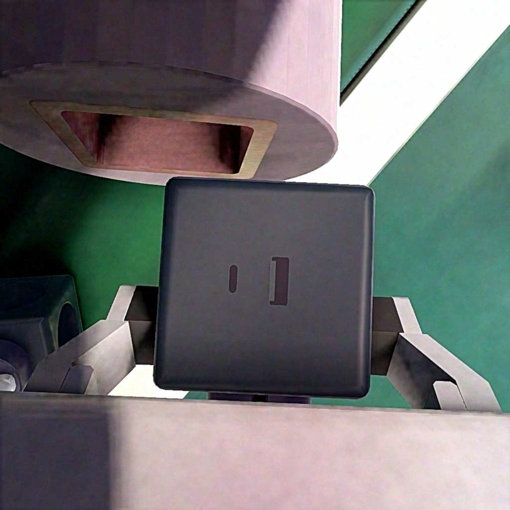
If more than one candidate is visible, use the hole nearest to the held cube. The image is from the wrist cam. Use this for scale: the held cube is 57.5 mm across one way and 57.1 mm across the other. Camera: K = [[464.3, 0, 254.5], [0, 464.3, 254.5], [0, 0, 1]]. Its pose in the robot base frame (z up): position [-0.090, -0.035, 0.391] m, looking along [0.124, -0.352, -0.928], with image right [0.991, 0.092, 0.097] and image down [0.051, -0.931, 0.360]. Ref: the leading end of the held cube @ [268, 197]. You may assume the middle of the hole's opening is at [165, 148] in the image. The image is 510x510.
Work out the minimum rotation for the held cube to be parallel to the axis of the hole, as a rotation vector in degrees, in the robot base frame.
[0, 0, 0]

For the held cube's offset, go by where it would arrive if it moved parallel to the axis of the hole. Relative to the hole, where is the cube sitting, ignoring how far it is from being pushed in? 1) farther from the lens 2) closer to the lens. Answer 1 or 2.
2

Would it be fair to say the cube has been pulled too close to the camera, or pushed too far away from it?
pulled

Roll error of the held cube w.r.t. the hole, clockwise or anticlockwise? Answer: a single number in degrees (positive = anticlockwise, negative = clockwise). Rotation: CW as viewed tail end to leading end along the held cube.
8

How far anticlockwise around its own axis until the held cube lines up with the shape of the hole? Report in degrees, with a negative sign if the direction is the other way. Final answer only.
-8

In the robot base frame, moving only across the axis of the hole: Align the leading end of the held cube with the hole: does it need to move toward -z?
Yes

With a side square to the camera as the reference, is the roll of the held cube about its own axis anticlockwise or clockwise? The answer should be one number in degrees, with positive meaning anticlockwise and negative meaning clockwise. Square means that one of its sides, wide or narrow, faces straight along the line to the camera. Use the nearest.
-1

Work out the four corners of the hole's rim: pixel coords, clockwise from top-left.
[56, 109], [255, 126], [238, 174], [98, 164]

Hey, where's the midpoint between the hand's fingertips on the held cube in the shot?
[263, 304]

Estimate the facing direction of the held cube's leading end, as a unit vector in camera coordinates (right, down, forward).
[0.05, -1.00, 0.08]

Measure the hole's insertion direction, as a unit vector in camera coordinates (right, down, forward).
[0.04, -1.00, 0.09]

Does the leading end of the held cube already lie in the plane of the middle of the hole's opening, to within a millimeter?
No

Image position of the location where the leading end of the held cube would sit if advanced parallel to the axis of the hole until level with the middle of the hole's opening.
[270, 140]
